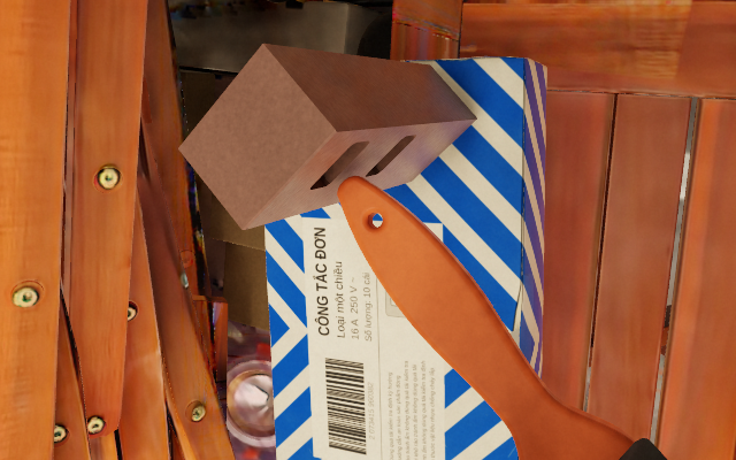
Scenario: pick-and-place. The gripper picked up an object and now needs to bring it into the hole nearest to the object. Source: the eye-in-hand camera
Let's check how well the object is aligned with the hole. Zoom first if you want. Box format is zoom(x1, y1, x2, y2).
zoom(220, 90, 510, 380)
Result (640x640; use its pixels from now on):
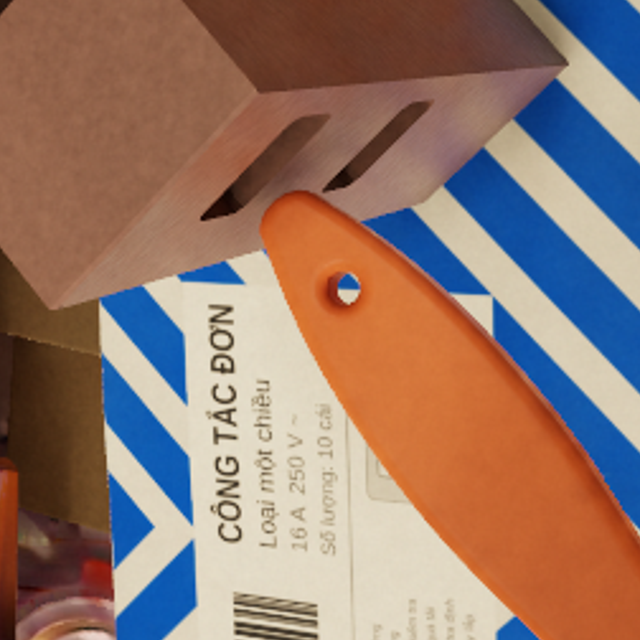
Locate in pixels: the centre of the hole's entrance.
(266, 167)
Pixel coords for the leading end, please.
(279, 201)
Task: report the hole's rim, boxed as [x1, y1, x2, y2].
[193, 111, 337, 223]
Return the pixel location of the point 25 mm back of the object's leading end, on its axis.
(393, 343)
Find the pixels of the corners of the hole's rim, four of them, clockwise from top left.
(295, 117), (337, 111), (239, 212), (193, 223)
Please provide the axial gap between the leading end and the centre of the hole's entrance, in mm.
2.4 mm
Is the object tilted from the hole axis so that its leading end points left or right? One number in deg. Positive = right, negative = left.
1
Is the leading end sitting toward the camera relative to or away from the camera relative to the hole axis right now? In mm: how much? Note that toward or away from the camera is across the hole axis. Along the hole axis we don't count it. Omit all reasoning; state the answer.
away, 10.0 mm
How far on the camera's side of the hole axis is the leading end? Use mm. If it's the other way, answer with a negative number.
-10.0
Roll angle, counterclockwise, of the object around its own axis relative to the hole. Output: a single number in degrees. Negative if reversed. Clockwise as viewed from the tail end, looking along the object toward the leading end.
-15
